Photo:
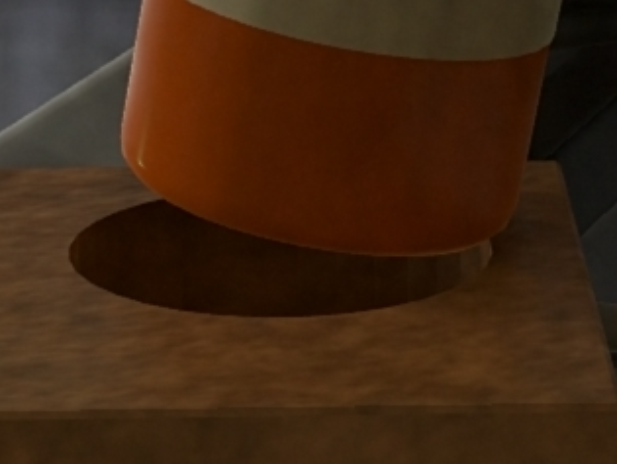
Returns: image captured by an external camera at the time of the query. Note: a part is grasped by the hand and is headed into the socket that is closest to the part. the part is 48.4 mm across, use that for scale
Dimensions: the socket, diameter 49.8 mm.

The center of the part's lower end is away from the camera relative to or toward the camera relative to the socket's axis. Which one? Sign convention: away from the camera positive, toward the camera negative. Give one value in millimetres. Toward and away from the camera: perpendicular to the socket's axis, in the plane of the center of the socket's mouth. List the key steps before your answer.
Bottom at (313, 196), socket at (280, 249)
Gap along the axis ≈ 4.0 mm
Pushed straight in, it lands at (314, 227)
Its miss has a component of 21.1 px away from the camera
Scale that way ≈ 2.58 px/mm
Offset = 21.1 / 2.58 = 8.2 mm
Answer: 8.2
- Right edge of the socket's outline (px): (492, 247)
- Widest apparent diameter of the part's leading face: 382 px
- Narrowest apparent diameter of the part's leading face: 111 px
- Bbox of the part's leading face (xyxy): [124, 133, 501, 263]
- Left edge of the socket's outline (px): (68, 250)
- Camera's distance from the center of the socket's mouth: 53.3 cm
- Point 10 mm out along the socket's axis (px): (279, 167)
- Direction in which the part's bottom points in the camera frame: [-0.17, 0.91, 0.37]
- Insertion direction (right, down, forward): [0.01, 0.93, 0.37]
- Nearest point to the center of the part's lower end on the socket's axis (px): (279, 217)
